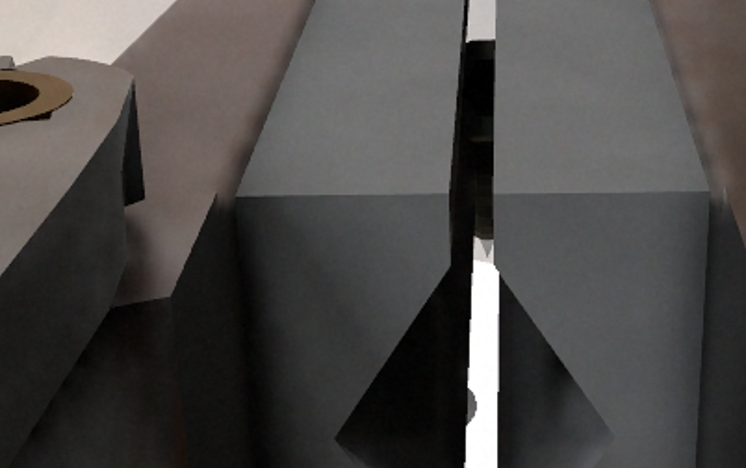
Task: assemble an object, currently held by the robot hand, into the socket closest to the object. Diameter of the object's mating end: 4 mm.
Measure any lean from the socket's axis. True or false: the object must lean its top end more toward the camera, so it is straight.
False

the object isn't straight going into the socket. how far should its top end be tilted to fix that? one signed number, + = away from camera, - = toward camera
+3°

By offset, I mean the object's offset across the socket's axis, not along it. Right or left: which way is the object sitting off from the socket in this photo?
right
